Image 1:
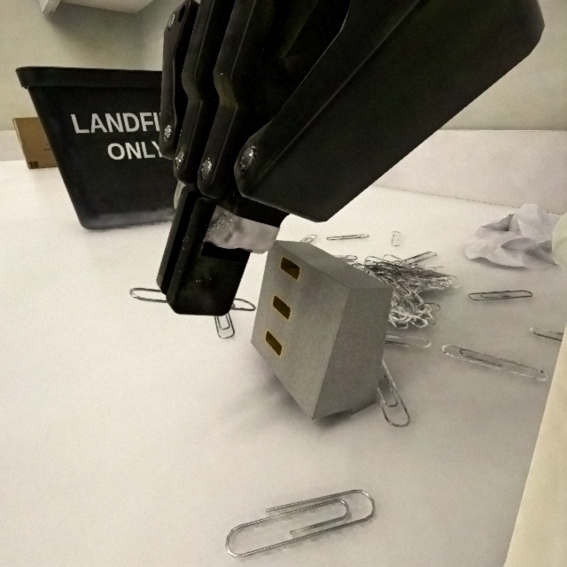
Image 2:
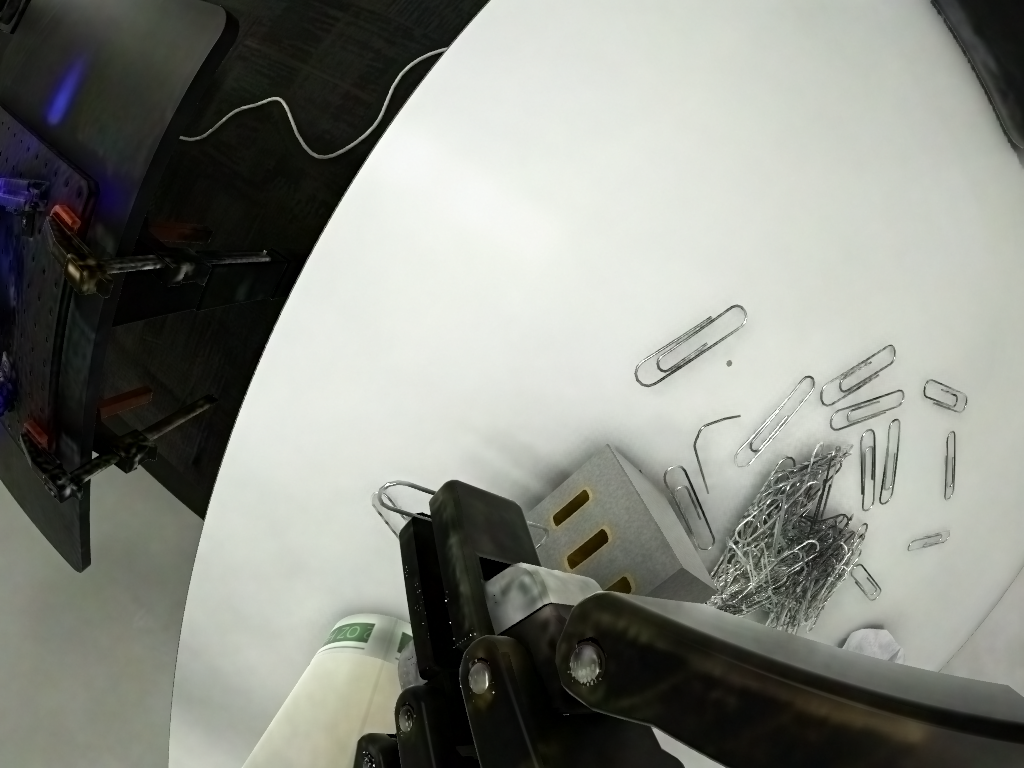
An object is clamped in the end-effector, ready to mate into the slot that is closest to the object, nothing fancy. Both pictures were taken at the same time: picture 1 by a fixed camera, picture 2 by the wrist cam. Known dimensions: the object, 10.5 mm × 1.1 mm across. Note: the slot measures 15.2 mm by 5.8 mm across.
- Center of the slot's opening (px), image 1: [281, 306]
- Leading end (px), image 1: [254, 305]
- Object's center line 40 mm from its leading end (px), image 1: [158, 296]
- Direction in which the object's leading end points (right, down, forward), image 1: [0.73, 0.12, 0.67]
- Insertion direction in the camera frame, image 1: [0.85, -0.01, 0.53]
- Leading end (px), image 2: [544, 542]
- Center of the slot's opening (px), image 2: [587, 549]
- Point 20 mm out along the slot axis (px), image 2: [541, 520]
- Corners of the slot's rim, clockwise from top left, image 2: [565, 557], [603, 527], [610, 540], [570, 571]
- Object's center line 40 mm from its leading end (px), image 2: [415, 504]
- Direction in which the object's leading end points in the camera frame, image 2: [0.74, 0.41, 0.53]
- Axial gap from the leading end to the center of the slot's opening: 1.59 cm
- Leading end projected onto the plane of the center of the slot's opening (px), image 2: [581, 563]
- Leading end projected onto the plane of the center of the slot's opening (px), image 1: [286, 303]
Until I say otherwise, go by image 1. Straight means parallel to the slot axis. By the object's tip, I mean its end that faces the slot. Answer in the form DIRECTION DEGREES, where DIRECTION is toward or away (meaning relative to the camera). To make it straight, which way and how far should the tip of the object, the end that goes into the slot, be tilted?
toward 11
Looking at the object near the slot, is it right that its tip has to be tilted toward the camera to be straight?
Yes
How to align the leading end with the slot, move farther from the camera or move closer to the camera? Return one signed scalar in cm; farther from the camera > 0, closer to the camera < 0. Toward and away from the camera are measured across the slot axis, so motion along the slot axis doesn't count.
0.45
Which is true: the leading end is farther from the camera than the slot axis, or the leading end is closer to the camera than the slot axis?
Closer
